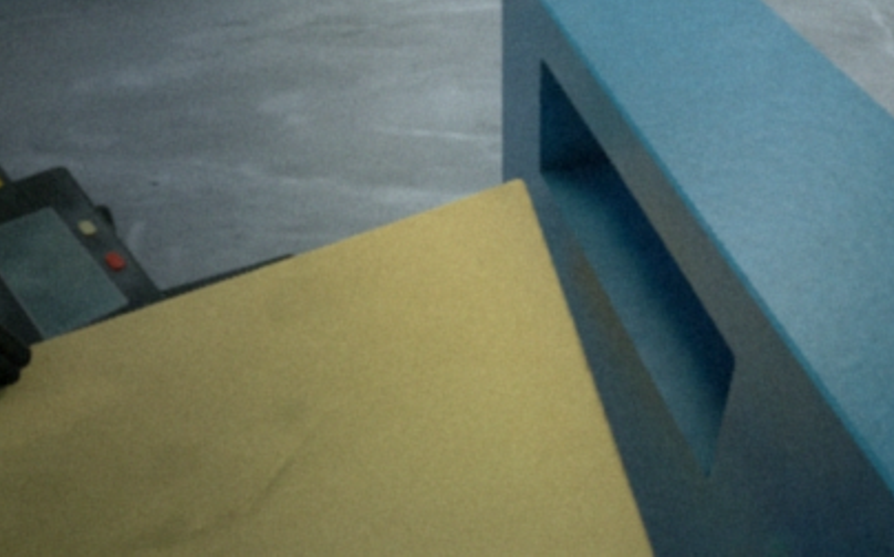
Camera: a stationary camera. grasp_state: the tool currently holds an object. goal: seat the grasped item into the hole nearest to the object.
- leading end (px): [595, 379]
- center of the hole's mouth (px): [614, 239]
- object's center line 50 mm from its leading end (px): [228, 515]
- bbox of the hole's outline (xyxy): [538, 53, 735, 489]
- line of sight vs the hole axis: 72°
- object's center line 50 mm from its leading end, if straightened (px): [197, 481]
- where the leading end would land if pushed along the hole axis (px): [642, 367]
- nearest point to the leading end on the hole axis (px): [568, 249]

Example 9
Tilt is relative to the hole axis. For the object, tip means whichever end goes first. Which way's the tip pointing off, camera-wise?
Toward the camera.

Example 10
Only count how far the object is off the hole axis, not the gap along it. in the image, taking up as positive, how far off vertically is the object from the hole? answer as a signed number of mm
-17.9 mm

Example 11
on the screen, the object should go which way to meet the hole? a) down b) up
b
